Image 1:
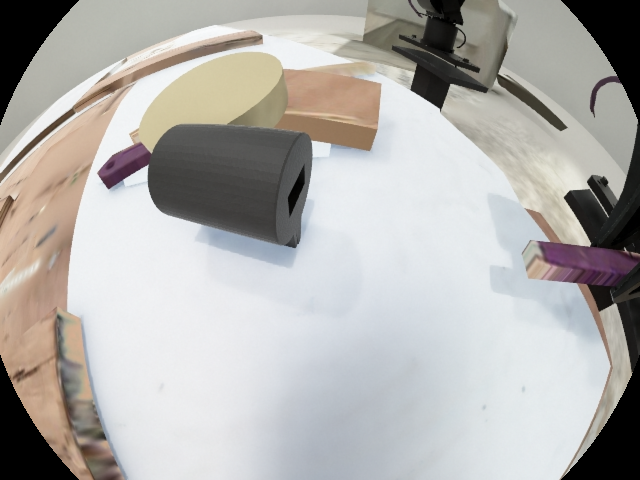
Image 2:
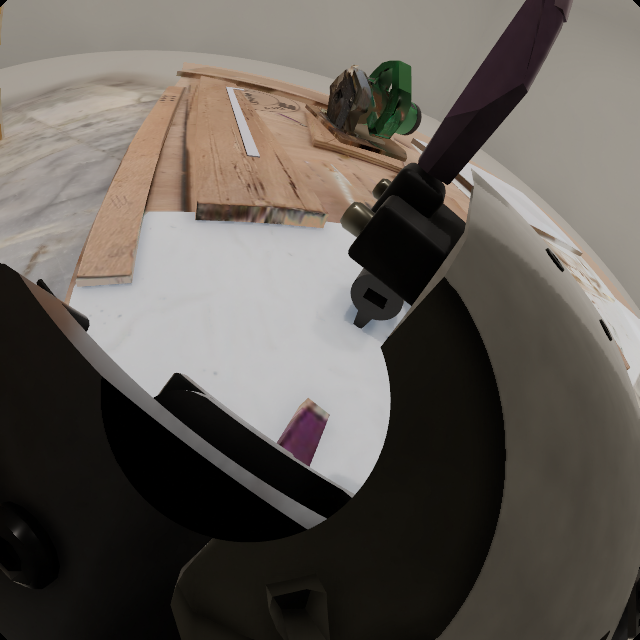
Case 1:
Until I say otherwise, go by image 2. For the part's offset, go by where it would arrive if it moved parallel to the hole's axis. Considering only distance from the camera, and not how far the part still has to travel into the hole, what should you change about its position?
Move it closer to the camera

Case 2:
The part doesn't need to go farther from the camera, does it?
No, it doesn't.

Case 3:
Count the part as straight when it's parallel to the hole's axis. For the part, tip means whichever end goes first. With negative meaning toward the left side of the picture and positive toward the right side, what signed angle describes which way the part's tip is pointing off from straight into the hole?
-2°

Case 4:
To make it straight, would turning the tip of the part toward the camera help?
Yes

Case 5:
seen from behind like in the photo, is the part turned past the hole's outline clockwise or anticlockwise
clockwise

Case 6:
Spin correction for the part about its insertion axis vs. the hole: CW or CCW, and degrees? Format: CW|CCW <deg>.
CCW 8
